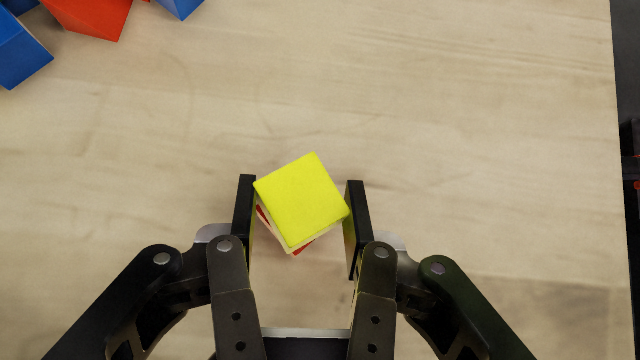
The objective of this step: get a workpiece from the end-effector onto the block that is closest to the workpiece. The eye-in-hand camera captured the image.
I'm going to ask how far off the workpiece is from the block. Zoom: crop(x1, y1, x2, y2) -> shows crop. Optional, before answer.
crop(210, 100, 390, 280)
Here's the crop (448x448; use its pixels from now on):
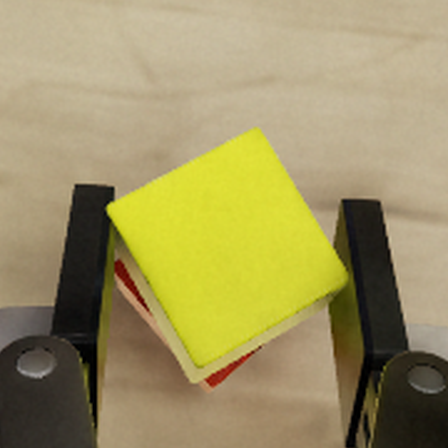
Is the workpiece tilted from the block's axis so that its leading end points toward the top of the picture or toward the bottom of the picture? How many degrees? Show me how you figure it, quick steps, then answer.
Leading end at (219, 276)
20 mm back along its center line: (225, 254)
If it were straight, that would be at (225, 259)
The difference has a component of 4.9 px toward the top of the picture
At about 5.89 px/mm, that's 4.9 / 5.89 = 0.8 mm
Its upper end leans asin(0.8 / 20) = 2° that way, so its leading end points toward the bottom of the picture
Final answer: down, 2 degrees
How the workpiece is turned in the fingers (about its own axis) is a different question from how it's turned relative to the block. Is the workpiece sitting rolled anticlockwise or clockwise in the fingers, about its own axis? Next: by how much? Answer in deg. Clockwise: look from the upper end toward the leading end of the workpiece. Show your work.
Across its leading end, its midline runs from (179, 208) to (260, 346)
Square in the fingers, that would run from (222, 198) to (216, 357)
So it's rolled about 32° anticlockwise
Final answer: anticlockwise, 32 degrees
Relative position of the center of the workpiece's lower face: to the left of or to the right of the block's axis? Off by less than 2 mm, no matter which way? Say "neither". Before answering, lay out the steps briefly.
Leading end at (219, 276), block at (221, 276)
Gap along the axis ≈ 1.1 mm
Pushed straight on, it lands at (219, 277)
Its miss has a component of 1.9 px to the left
Scale that way ≈ 5.34 px/mm
Offset = 1.9 / 5.34 = 0.4 mm
Final answer: neither
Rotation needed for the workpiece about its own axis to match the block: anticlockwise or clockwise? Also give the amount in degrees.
anticlockwise, 10 degrees
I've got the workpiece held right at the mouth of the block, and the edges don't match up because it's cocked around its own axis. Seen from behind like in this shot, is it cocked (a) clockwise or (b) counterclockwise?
a
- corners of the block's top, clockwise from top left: (108, 265), (229, 167), (332, 286), (212, 390)
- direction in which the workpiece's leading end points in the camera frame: [-0.10, 0.26, 0.96]
